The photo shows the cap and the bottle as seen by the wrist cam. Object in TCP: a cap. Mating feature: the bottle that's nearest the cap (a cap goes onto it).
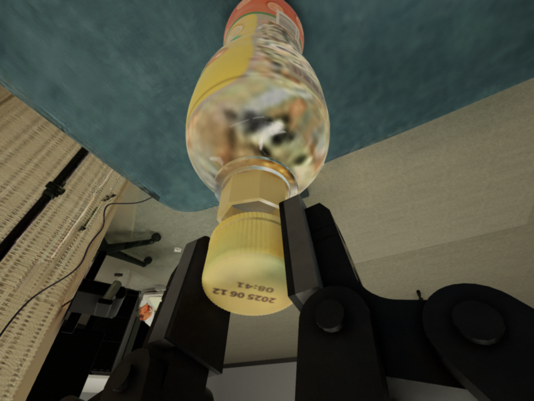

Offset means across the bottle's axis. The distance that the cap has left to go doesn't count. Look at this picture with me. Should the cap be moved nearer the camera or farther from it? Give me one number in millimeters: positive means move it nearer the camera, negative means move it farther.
+6.2 mm
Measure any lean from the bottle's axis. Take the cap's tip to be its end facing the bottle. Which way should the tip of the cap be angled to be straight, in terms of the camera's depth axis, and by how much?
Toward the camera, 13°
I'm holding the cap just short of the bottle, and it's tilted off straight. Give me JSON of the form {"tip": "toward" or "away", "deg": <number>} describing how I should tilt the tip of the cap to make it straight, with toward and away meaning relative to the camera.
{"tip": "toward", "deg": 13}
